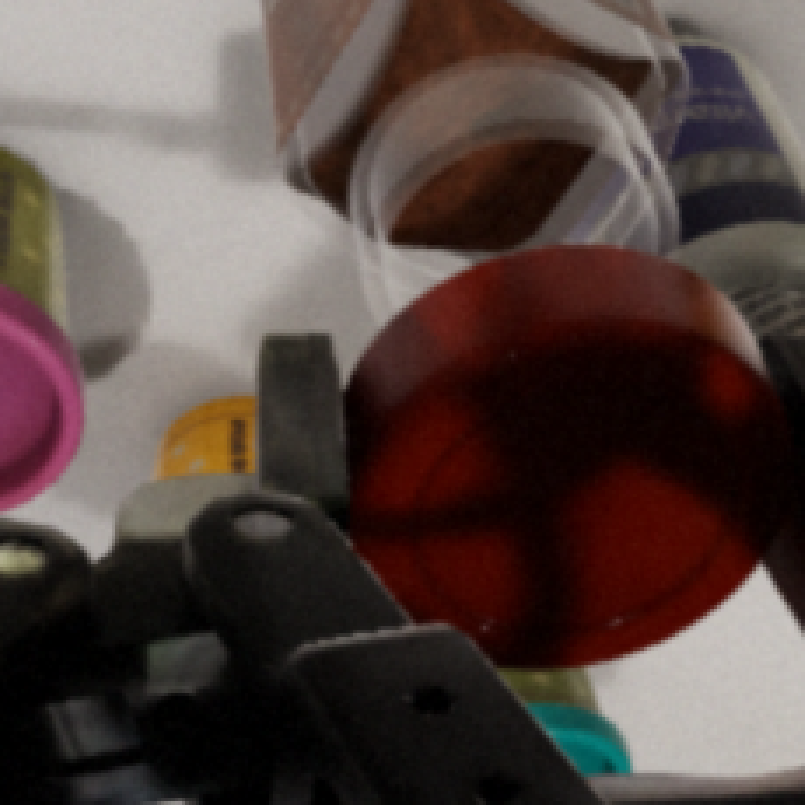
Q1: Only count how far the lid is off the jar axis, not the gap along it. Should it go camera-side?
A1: No.
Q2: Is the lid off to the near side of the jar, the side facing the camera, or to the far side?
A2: near
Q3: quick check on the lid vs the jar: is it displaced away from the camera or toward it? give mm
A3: toward the camera, 3.3 mm
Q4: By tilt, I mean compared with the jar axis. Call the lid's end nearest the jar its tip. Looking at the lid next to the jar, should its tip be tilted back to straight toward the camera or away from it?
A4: Its tip should be tilted back toward the camera.
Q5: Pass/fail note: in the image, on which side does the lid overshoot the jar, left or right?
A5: Left
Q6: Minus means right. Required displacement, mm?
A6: -1.8 mm
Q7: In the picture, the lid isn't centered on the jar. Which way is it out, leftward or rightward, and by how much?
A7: Leftward, 1.8 mm
